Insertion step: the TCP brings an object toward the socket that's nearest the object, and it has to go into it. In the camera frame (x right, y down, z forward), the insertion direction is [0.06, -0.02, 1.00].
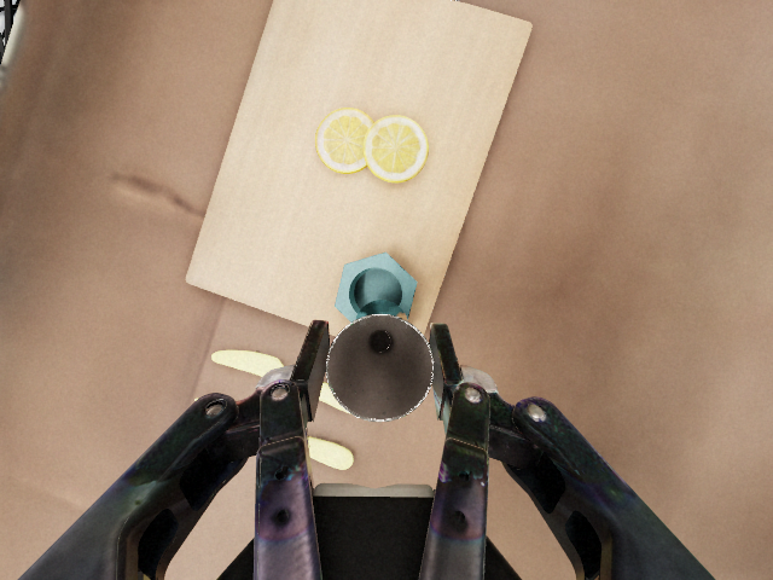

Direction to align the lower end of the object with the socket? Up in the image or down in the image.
up

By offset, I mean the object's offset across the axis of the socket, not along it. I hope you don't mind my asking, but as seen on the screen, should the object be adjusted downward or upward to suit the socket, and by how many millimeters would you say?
Upward, 26.5 mm

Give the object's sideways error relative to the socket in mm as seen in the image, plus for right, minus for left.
+5.5 mm

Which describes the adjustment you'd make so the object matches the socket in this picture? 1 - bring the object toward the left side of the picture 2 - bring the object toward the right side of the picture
1

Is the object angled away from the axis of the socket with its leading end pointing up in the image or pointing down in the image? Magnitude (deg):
1° up

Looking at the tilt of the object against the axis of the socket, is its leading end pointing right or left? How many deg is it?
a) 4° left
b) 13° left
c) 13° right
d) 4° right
a
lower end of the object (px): (381, 326)
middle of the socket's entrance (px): (375, 294)
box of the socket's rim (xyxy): [348, 267, 402, 321]
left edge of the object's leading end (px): (354, 326)
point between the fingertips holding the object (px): (382, 337)
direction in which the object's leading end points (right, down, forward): [-0.01, -0.03, 1.00]

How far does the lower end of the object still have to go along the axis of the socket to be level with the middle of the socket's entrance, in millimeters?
Hard to tell from nearly end-on: about 0 to 26 mm. A side view would settle it.
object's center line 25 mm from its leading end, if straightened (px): (378, 331)
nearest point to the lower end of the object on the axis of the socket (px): (374, 294)
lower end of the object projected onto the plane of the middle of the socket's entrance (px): (381, 325)
